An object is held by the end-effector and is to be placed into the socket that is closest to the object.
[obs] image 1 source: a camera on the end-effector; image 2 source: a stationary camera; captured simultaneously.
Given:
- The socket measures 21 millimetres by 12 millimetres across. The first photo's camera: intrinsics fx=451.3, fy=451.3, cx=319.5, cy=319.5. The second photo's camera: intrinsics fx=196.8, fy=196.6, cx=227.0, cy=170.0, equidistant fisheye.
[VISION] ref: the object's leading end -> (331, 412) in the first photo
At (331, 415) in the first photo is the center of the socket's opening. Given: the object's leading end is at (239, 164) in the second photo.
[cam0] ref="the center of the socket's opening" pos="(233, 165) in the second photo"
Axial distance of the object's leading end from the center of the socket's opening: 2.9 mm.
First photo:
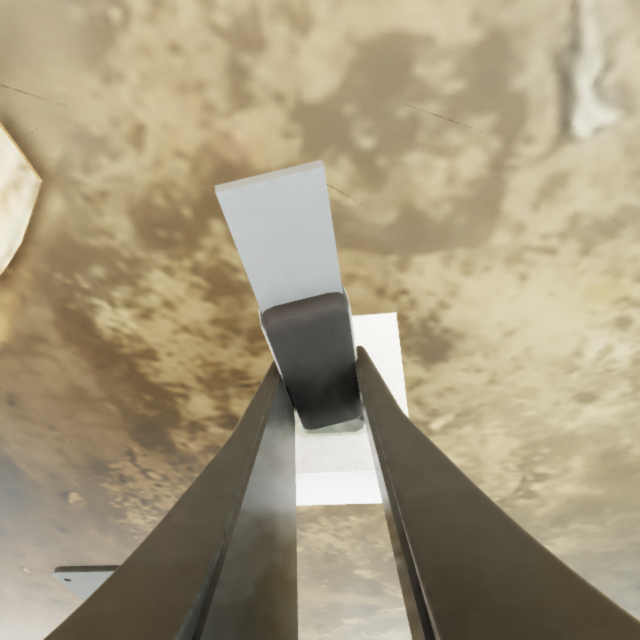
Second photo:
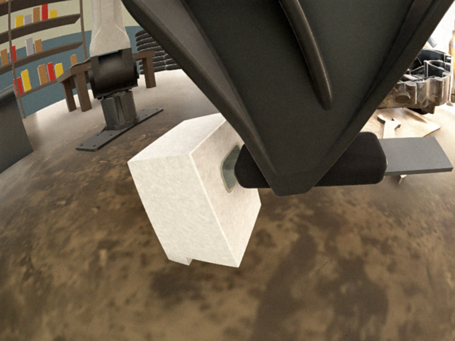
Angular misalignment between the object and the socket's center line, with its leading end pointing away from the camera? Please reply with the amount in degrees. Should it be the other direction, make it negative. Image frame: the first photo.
0.3

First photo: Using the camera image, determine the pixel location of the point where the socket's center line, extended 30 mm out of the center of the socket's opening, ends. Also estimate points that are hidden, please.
(318, 364)

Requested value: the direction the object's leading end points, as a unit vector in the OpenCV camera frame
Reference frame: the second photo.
[-0.90, 0.05, 0.44]

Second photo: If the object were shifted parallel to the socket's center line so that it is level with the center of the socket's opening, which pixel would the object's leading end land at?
(233, 164)

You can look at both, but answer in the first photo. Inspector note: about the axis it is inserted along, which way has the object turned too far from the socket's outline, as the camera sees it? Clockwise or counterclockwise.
counterclockwise

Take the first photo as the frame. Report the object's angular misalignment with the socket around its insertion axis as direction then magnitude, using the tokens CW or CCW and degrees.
CCW 12.2

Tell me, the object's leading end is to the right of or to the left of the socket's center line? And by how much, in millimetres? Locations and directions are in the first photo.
0.1 mm right

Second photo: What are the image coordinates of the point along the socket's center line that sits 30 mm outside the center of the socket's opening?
(307, 161)

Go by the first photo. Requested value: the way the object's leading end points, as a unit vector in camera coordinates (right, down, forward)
[0.14, 0.61, 0.78]

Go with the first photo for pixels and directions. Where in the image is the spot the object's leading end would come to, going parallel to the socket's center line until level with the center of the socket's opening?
(332, 416)

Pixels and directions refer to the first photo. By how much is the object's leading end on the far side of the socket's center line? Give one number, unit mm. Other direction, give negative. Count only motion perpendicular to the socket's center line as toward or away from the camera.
-0.6

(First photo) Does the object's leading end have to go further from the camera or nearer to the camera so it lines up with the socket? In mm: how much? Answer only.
0.6 mm further

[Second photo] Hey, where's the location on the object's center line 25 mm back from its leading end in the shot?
(301, 160)

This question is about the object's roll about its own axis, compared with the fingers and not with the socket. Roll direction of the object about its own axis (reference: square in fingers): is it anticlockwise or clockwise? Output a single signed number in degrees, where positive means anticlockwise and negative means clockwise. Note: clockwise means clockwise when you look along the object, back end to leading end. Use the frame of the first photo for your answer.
6.8
